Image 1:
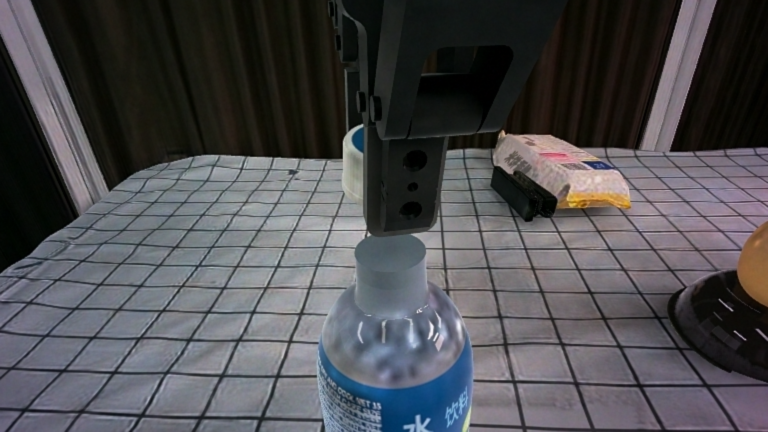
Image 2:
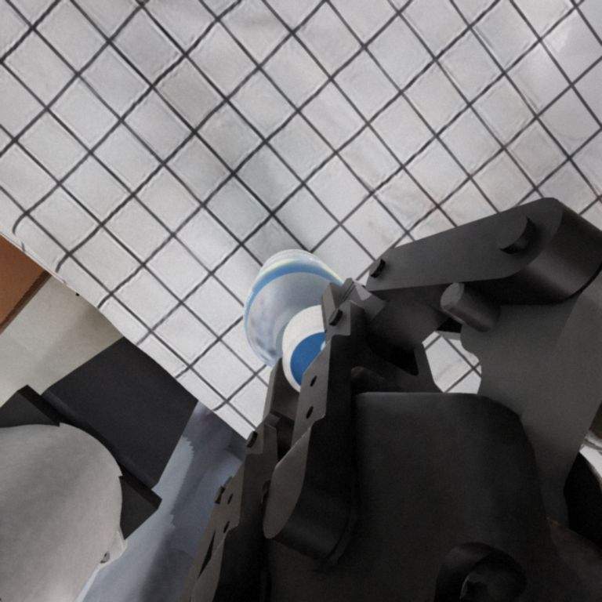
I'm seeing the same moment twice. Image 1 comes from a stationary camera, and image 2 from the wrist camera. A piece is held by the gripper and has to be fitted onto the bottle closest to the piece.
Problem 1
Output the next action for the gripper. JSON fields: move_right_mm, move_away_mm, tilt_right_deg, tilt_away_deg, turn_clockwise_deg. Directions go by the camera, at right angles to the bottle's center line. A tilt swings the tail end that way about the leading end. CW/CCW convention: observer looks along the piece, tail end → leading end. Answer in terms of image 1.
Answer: {"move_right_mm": 0.0, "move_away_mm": -9.4, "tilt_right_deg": -5, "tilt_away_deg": 9, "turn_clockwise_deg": 0}
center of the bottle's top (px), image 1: (390, 250)
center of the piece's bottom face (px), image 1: (387, 184)
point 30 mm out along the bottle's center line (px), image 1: (386, 171)
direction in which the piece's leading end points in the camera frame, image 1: [-0.05, 0.78, 0.62]
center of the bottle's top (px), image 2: (304, 345)
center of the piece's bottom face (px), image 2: (323, 342)
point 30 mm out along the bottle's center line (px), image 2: (308, 368)
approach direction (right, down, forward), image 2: [-0.04, -0.18, 0.98]
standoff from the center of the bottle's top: 20.9 mm
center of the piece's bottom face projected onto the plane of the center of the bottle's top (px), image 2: (318, 329)
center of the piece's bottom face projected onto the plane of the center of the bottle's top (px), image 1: (389, 235)
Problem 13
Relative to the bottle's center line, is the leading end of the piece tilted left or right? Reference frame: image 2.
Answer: right
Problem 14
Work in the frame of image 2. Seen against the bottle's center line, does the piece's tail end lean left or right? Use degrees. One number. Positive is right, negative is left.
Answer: -4
